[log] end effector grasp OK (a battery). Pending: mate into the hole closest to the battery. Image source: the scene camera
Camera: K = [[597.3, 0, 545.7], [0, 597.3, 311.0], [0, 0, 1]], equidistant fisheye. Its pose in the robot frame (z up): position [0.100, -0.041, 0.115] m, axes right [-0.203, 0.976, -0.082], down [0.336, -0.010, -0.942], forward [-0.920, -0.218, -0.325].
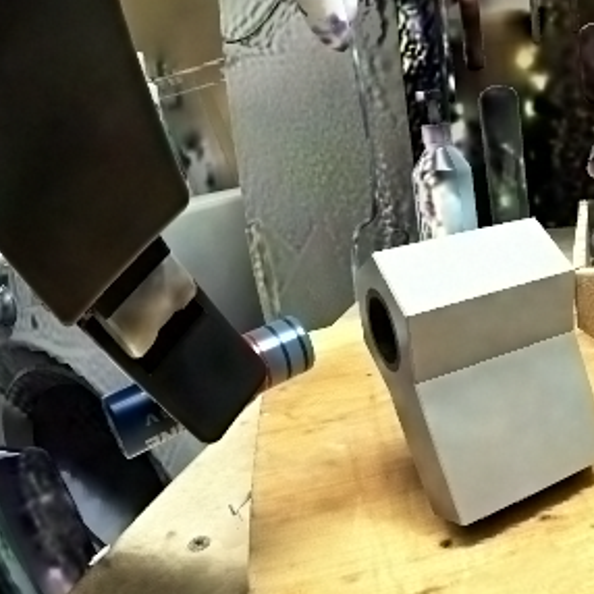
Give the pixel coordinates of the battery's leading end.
(304, 340)
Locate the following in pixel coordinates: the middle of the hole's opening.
(382, 330)
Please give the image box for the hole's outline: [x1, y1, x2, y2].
[368, 296, 396, 364]
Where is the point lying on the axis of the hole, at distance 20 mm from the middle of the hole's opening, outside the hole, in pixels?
(302, 353)
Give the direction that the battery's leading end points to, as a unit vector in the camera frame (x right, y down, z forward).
[0.59, -0.33, 0.73]
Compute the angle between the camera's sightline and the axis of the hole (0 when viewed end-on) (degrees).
73°
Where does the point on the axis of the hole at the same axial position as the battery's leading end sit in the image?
(312, 351)
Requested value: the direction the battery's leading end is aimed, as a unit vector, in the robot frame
[-0.91, 0.42, 0.03]
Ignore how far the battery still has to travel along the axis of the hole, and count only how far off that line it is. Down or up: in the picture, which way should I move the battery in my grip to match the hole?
down
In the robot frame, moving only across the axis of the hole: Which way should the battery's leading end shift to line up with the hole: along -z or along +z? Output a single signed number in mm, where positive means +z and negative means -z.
-0.4
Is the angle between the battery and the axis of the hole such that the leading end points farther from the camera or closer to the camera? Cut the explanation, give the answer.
farther
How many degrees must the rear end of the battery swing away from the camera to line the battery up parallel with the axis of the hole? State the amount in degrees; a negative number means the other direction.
16
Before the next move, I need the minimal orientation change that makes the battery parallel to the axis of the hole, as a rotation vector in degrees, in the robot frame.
[-1, -1, -17]
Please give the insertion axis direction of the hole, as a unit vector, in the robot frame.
[-0.74, 0.67, 0.00]
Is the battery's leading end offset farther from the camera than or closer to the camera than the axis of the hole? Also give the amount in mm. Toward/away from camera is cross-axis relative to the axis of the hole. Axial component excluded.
farther, 7.1 mm
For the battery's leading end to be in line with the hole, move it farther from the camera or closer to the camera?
closer
